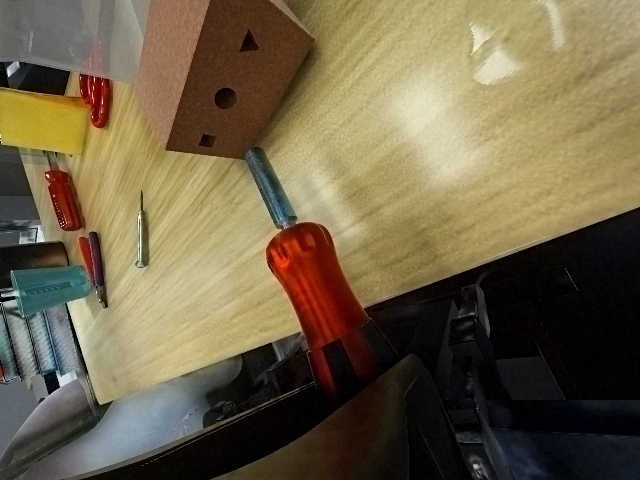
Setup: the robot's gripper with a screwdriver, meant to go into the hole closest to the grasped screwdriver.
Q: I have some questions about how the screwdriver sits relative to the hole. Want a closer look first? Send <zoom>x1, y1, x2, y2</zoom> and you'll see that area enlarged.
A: <zoom>160, 50, 350, 240</zoom>
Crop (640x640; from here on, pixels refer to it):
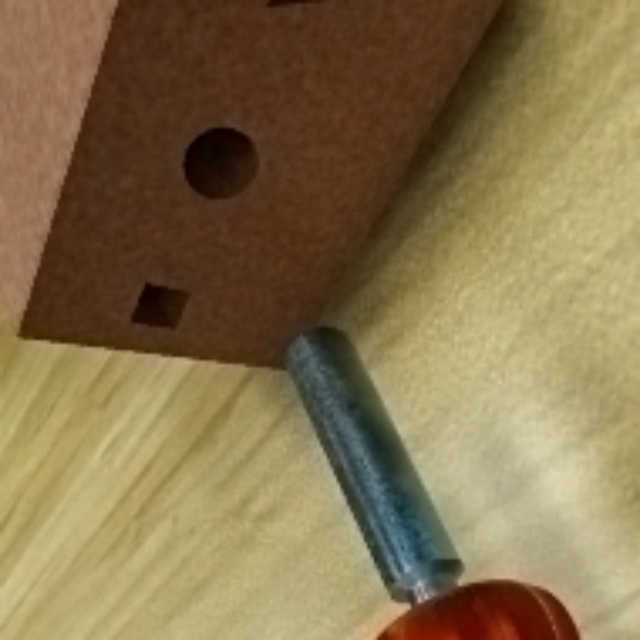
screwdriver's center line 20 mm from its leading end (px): [370, 460]
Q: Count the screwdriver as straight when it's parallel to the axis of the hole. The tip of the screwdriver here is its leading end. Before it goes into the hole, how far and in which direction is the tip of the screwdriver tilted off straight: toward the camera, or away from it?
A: 5.4° away from the camera
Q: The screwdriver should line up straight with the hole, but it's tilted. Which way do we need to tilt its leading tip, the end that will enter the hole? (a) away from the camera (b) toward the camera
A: b
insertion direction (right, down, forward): [-0.53, -0.82, 0.21]
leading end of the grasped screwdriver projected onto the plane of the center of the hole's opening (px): [214, 189]
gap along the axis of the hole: 33.9 mm
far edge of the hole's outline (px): [239, 193]
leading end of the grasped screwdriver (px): [318, 352]
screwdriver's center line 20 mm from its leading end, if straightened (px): [387, 459]
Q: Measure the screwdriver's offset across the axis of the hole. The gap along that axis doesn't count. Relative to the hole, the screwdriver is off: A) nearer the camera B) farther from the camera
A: B
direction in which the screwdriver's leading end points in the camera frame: [-0.43, -0.85, 0.30]
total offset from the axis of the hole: 4.1 mm
